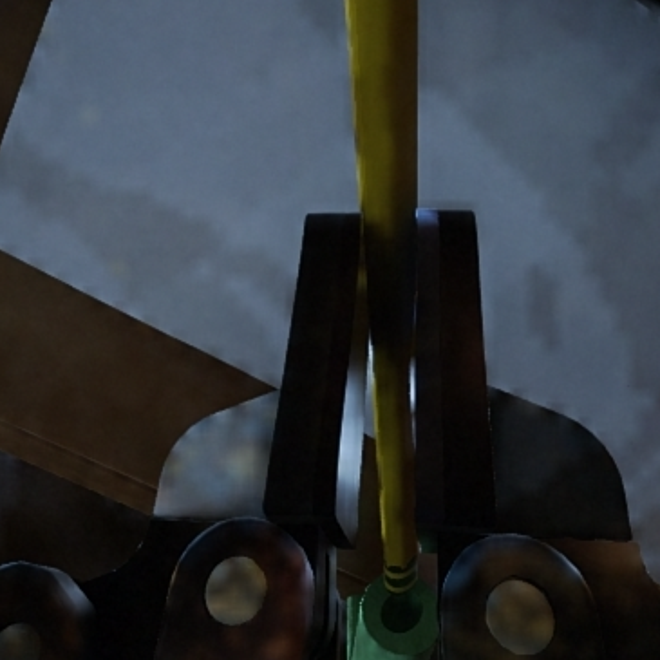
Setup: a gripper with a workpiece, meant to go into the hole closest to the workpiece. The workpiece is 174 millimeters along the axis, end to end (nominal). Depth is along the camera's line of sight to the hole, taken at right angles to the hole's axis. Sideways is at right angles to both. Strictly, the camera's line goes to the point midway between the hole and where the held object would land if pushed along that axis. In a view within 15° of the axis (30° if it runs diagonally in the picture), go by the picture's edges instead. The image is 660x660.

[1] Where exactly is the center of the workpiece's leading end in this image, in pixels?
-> [402, 583]
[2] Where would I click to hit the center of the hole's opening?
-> [401, 611]
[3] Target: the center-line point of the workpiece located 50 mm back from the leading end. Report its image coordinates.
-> [398, 452]
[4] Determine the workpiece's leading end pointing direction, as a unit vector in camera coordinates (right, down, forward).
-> [0.09, 0.78, 0.62]
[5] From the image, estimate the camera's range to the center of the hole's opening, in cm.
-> 15.0 cm
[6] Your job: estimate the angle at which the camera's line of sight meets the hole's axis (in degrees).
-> 24.3°
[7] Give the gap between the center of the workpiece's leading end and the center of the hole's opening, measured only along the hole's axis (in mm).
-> 2.1 mm
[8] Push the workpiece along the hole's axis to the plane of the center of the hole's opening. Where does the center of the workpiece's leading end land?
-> [401, 587]
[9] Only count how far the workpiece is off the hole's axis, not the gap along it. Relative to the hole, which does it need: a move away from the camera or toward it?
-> toward
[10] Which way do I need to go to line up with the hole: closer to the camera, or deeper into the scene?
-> Closer to the camera.
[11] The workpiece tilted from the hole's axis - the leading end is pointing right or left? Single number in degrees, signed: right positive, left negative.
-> 7.7
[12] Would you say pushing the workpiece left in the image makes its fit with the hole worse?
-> Yes
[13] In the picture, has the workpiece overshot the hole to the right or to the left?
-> It has overshot to the left.
